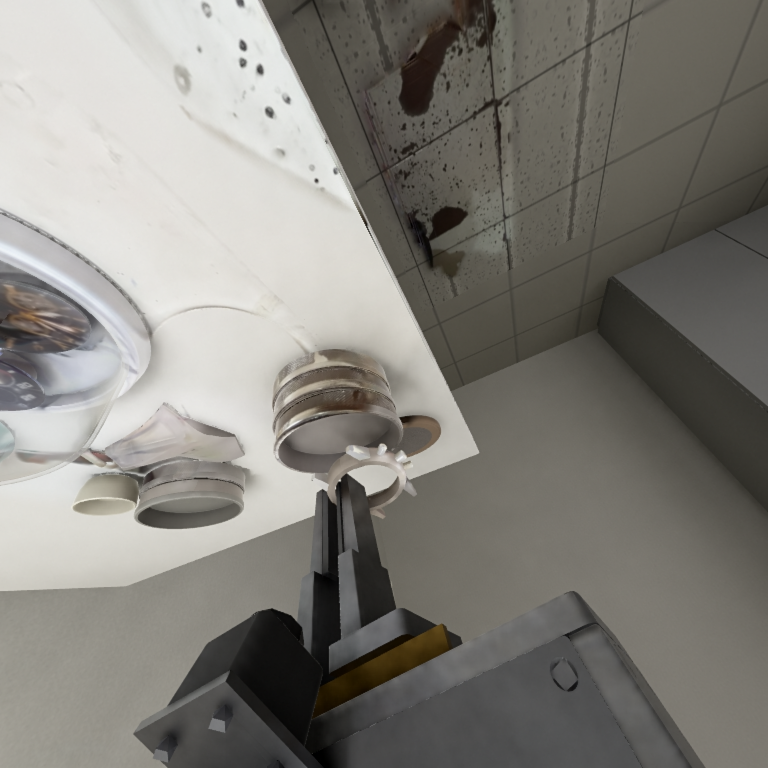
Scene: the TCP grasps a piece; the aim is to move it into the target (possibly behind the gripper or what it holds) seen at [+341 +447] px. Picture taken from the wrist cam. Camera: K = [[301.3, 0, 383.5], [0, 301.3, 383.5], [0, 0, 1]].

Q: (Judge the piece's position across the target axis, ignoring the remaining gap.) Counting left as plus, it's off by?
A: -9.9 mm

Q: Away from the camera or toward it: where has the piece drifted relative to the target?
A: Away from it

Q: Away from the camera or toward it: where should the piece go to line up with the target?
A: Toward it

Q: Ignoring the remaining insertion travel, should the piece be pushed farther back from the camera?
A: No.

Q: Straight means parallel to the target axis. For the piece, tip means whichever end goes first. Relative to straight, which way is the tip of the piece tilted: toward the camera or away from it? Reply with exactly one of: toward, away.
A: away

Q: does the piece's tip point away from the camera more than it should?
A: yes

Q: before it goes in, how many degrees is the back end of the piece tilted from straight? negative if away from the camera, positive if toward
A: +20°
